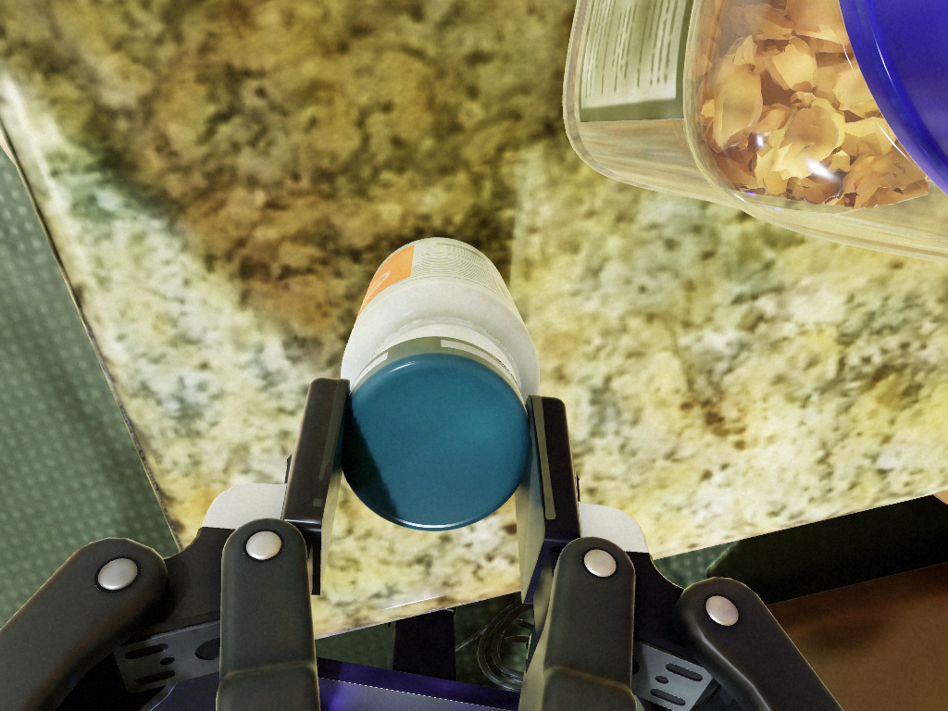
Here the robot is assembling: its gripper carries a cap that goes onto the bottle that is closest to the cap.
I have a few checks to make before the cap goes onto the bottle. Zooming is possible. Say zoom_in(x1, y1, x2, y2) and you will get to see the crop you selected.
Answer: zoom_in(210, 260, 590, 640)
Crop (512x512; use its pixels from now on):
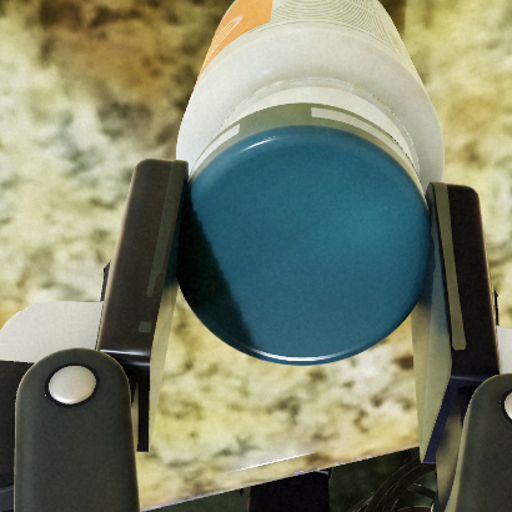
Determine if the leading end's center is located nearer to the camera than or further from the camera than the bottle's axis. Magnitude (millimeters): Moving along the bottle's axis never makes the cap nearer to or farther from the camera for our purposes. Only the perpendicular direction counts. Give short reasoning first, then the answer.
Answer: Leading end at (303,217), bottle at (313,213)
Gap along the axis ≈ 2.7 mm
Pushed straight on, it lands at (303,211)
Its miss has a component of 2.7 px nearer to the camera
Scale that way ≈ 5.68 px/mm
Offset = 2.7 / 5.68 = 0.5 mm
=> Nearer, 0.5 mm
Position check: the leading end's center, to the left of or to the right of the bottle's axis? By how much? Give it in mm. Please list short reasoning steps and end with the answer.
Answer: Leading end at (303,217), bottle at (313,213)
Gap along the axis ≈ 2.7 mm
Pushed straight on, it lands at (303,211)
Its miss has a component of 10.5 px to the left
Scale that way ≈ 6.15 px/mm
Offset = 10.5 / 6.15 = 1.7 mm
=> Left, 1.7 mm
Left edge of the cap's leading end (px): (181,222)
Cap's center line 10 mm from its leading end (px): (303,244)
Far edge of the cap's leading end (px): (307,325)
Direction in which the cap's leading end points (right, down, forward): [-0.06, -0.31, 0.95]
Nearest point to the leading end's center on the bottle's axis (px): (314,219)
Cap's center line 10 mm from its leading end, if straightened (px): (303,243)
